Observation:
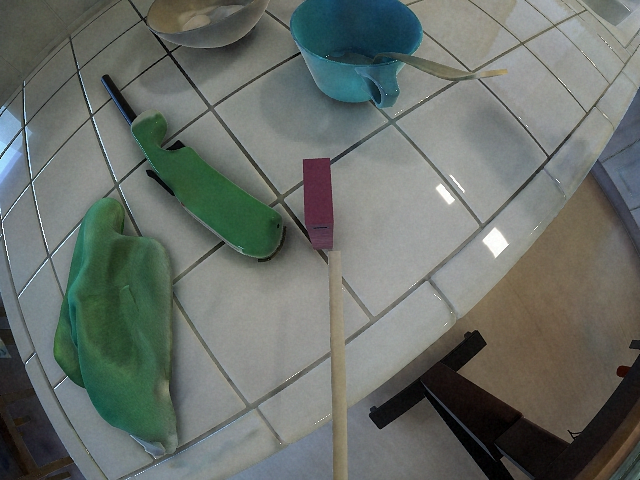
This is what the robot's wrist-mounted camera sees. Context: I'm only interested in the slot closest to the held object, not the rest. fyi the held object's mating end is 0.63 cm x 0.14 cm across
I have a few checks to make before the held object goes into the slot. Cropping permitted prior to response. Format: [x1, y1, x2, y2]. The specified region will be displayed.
[270, 200, 380, 310]
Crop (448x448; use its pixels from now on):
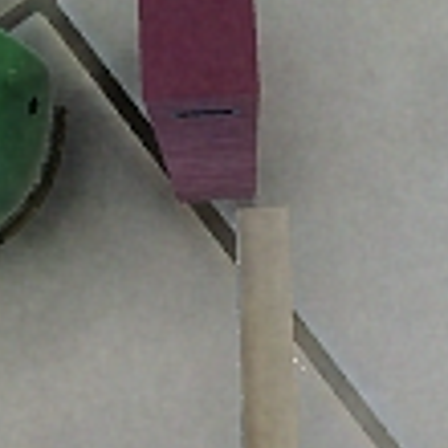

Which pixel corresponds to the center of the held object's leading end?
(261,209)

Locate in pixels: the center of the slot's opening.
(204,113)

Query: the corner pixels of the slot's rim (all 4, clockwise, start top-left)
(175,112), (233,109), (233,113), (176,116)

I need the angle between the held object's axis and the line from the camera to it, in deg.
65.8 deg

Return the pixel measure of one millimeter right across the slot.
8.2

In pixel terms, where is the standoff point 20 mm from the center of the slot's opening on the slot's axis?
(212,276)

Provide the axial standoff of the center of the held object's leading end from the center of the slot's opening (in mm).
12.2 mm

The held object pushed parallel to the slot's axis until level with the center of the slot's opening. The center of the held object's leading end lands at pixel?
(255,111)

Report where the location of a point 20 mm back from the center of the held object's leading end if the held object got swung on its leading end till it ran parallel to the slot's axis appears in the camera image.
(269,375)

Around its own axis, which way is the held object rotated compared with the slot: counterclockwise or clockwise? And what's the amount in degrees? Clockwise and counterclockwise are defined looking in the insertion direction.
Unclear from this view: probably between 10.0 deg clockwise and 26.0 deg counterclockwise. I'd look again from closer, or from another side.

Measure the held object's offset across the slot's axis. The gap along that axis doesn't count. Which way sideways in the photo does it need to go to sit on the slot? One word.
left

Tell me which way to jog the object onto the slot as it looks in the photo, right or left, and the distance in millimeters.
Left, 6.2 millimeters

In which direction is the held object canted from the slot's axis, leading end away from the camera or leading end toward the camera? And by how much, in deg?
Away, 15.6 deg
